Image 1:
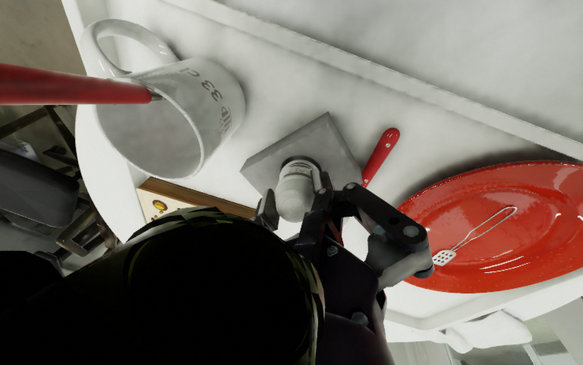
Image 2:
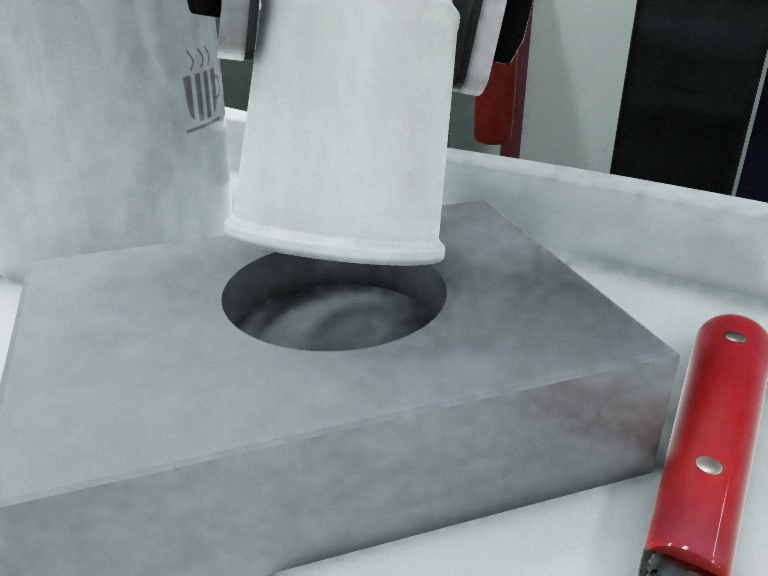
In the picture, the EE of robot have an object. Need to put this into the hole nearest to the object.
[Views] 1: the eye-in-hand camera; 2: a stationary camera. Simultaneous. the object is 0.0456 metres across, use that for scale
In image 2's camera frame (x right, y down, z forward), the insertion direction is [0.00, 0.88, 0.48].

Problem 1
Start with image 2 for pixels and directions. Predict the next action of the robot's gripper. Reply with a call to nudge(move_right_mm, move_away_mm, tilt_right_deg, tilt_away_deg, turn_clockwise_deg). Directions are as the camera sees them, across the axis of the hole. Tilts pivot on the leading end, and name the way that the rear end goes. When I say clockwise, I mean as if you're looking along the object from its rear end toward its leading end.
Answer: nudge(-0.4, 0.7, -9, -18, 0)
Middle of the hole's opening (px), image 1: [300, 173]
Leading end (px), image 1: [300, 179]
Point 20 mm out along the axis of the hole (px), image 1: [298, 184]
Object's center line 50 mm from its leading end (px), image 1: [295, 198]
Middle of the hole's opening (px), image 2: [335, 288]
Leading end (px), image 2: [335, 245]
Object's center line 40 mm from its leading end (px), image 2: [357, 46]
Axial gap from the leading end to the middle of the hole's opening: 11 mm
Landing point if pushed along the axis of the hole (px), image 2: [337, 290]
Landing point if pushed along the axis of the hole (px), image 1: [301, 174]
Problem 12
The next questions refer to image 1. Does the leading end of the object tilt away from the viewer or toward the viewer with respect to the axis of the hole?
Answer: Away
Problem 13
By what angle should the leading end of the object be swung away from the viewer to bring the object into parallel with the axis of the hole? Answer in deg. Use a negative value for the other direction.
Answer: -20
